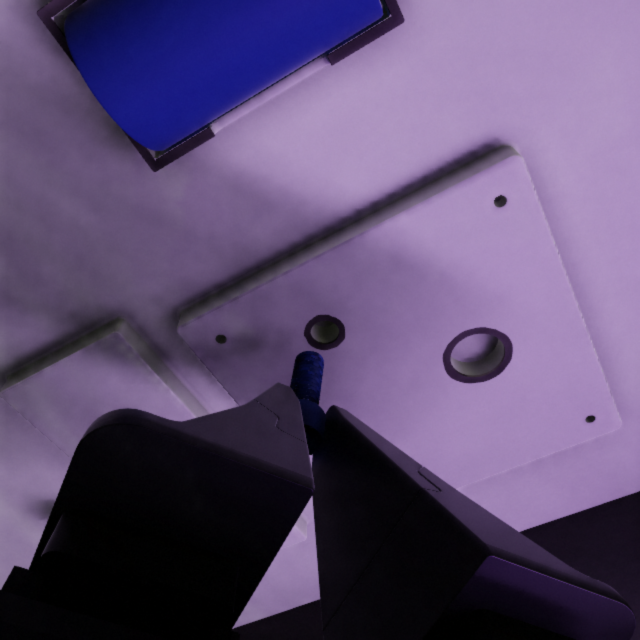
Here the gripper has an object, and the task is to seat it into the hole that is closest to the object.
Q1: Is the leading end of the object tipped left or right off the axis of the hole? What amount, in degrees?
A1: right, 6°
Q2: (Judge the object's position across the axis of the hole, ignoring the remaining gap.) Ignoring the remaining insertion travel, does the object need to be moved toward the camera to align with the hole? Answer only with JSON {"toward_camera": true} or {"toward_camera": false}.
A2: {"toward_camera": false}
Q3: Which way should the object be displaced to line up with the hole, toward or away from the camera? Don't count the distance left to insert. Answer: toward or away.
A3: away
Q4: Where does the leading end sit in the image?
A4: [309, 361]
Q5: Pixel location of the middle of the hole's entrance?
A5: [324, 332]
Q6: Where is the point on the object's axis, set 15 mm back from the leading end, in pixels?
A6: [303, 400]
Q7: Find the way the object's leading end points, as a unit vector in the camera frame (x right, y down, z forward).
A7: [0.10, -0.63, 0.77]
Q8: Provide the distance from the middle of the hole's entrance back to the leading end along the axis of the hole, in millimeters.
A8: 15.3 mm
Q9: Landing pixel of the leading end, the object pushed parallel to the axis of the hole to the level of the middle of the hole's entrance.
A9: [309, 331]
